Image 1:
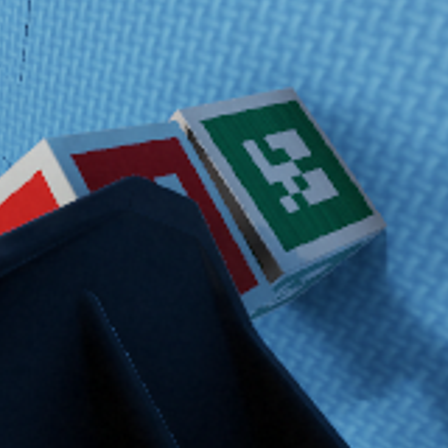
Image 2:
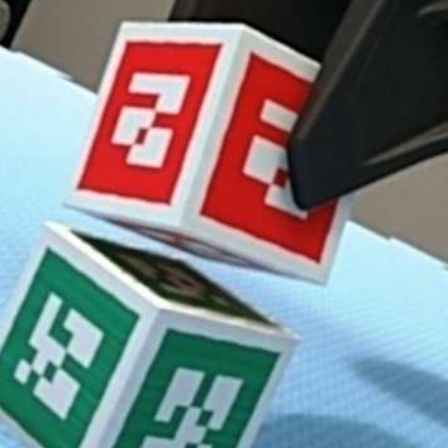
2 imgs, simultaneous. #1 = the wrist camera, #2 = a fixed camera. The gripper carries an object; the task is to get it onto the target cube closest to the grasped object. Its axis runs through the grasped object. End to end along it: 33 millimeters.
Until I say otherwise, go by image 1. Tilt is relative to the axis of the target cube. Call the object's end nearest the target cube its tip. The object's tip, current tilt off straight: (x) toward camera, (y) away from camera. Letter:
y
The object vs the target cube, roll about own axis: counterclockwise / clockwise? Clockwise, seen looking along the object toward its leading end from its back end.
Clockwise
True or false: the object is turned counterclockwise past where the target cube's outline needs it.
False
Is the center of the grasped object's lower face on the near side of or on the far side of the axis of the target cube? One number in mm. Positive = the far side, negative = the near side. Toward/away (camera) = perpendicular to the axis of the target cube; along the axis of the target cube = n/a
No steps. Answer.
0
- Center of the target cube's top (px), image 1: (180, 239)
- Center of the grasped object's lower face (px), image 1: (156, 252)
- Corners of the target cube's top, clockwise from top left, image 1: (176, 108), (285, 274), (183, 357), (96, 212)
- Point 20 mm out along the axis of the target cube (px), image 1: (91, 272)
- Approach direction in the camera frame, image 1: [0.74, -0.31, 0.59]
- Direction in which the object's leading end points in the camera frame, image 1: [0.56, -0.26, 0.78]
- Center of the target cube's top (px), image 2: (173, 279)
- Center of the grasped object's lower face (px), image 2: (192, 246)
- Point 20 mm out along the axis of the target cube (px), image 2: (224, 169)
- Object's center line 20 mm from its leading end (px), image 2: (229, 131)
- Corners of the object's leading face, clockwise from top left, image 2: (59, 205), (176, 228), (327, 287), (205, 261)
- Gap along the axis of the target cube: 6 mm
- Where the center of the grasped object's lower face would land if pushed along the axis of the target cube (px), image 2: (176, 280)
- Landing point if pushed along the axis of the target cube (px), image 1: (182, 242)
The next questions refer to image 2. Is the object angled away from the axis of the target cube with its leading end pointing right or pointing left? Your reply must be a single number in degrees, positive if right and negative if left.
7
